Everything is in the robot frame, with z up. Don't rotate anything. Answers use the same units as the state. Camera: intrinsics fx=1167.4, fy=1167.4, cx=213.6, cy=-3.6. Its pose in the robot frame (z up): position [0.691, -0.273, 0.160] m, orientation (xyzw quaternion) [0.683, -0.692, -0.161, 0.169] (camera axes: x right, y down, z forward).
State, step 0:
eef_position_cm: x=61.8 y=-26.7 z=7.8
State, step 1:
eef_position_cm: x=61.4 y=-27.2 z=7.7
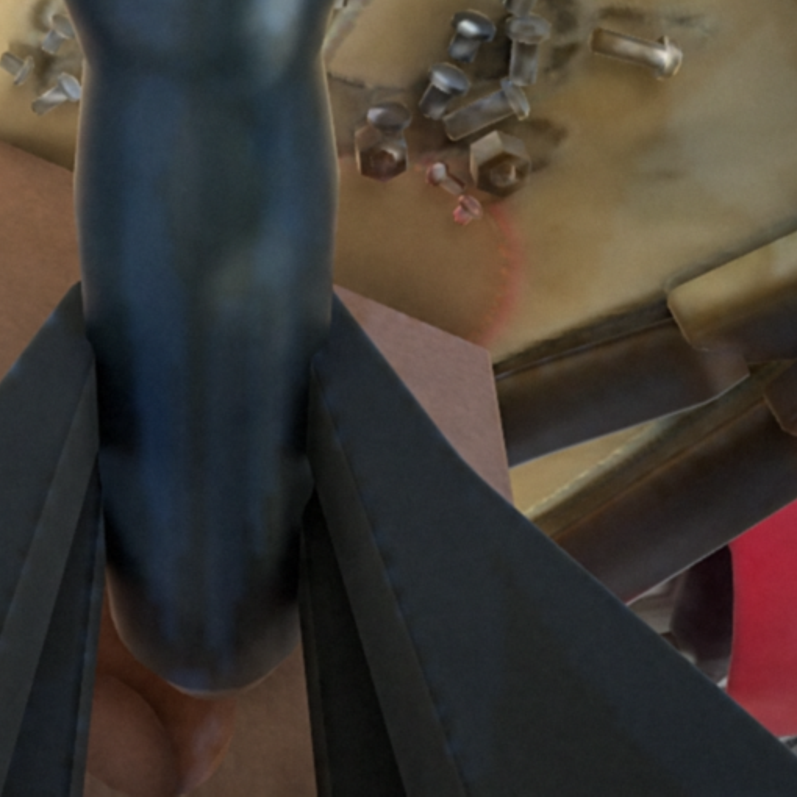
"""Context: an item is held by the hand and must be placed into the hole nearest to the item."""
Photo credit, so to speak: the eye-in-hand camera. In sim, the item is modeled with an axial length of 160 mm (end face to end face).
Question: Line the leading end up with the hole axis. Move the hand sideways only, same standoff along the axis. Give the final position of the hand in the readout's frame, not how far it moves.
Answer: x=61.5 y=-26.9 z=7.7
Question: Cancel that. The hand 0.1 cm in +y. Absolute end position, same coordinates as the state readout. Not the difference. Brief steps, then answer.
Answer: Now at x=61.4 y=-27.2 z=7.7
Move by x=0.0 y=0.1 z=0.0
x: 61.4 + 0.0 = 61.4
y: -27.2 + 0.1 = -27.1
z: 7.7 + 0.0 = 7.7
Answer: x=61.4 y=-27.1 z=7.7
